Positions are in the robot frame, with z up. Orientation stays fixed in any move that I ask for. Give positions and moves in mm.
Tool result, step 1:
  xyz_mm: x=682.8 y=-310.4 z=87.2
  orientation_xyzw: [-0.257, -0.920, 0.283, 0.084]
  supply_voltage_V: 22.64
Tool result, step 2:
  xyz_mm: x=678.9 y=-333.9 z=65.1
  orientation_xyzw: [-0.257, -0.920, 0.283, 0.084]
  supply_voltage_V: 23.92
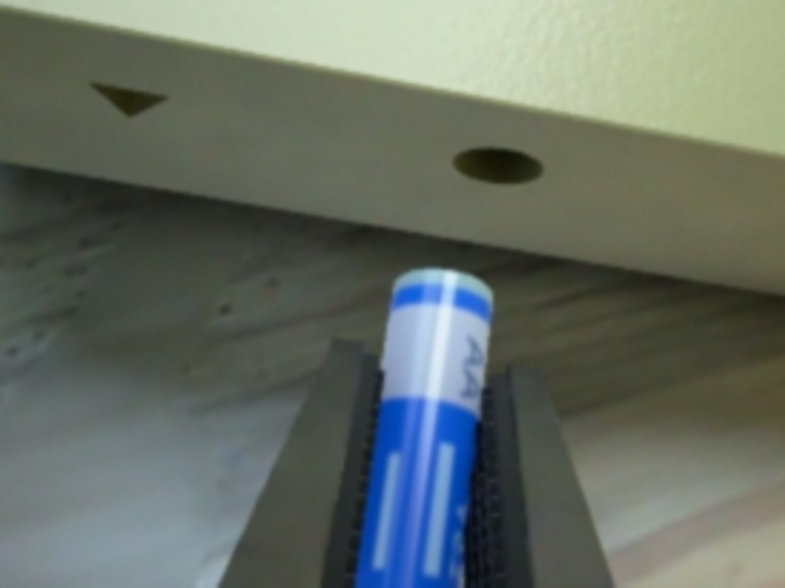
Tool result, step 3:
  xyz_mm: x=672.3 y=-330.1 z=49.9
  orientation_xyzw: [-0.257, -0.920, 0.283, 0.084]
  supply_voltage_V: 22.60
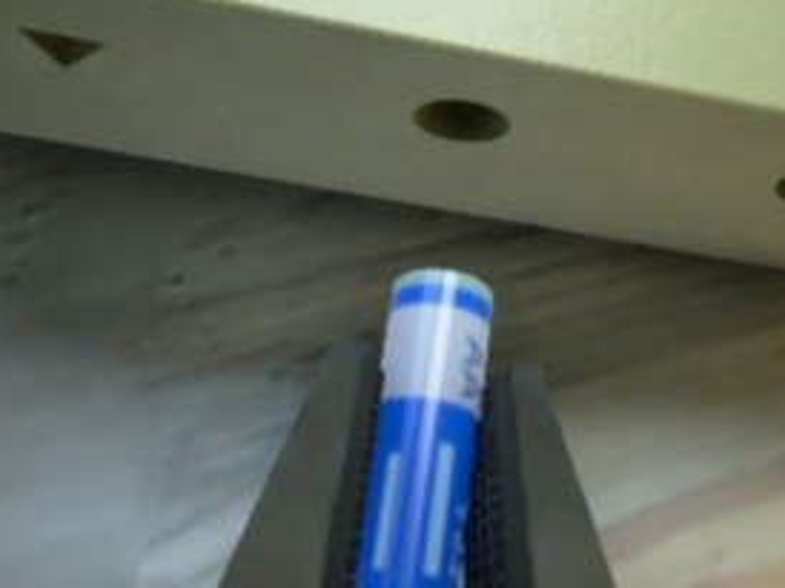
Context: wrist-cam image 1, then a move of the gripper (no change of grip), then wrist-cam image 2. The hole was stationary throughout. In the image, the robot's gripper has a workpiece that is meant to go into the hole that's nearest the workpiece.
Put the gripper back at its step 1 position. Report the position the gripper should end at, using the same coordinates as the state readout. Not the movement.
x=682.8 y=-310.4 z=87.2
